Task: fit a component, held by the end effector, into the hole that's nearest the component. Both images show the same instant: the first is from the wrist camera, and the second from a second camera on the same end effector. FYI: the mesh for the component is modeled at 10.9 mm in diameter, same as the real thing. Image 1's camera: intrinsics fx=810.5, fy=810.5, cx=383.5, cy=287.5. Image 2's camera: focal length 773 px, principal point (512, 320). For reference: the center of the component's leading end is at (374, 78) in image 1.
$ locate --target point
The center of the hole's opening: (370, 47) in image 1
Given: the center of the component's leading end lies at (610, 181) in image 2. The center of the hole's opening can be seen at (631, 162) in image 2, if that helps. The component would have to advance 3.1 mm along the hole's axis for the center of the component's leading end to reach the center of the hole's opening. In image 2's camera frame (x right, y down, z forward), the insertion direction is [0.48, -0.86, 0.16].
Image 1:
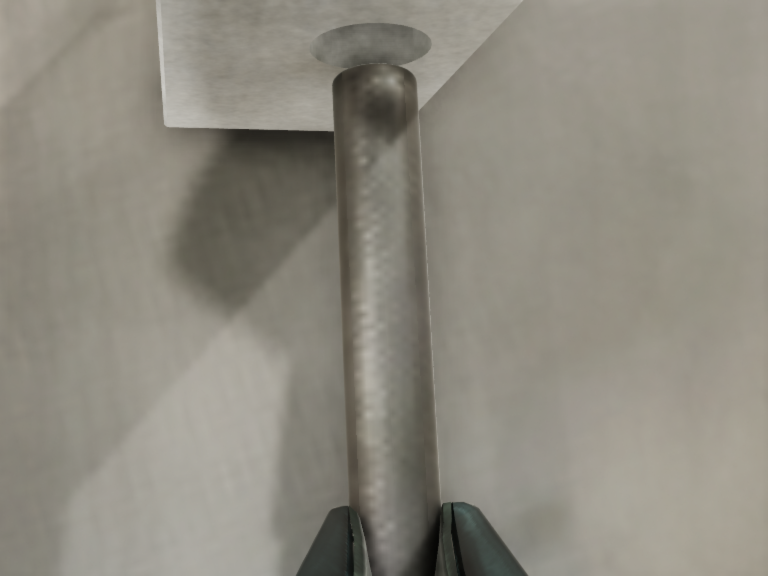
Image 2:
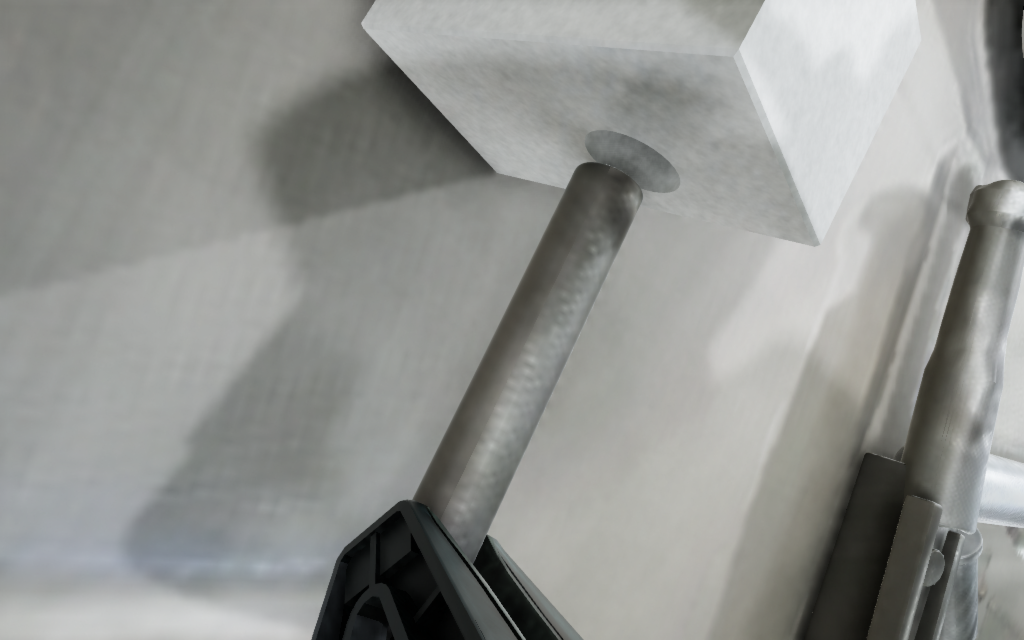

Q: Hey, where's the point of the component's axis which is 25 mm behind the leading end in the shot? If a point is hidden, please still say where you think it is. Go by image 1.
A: (383, 269)

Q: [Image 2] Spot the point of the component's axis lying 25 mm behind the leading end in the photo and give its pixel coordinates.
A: (538, 330)

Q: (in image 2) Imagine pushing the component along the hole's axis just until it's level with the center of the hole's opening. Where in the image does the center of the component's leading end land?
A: (620, 163)

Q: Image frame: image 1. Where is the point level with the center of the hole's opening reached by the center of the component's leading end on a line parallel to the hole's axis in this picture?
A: (373, 55)

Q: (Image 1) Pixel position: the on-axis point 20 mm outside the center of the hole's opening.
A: (377, 205)

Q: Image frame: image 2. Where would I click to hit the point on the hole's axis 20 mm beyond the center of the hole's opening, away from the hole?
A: (566, 280)

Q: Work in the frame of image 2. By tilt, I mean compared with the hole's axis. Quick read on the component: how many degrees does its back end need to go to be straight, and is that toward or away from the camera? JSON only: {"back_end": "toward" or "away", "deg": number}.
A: {"back_end": "away", "deg": 4}

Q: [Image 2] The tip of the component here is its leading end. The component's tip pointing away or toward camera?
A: away

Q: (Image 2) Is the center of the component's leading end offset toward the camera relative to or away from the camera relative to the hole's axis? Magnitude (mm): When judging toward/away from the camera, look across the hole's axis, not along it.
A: 2 mm away

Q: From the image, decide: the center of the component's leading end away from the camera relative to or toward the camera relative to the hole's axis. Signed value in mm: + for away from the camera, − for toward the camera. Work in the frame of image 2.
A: +2
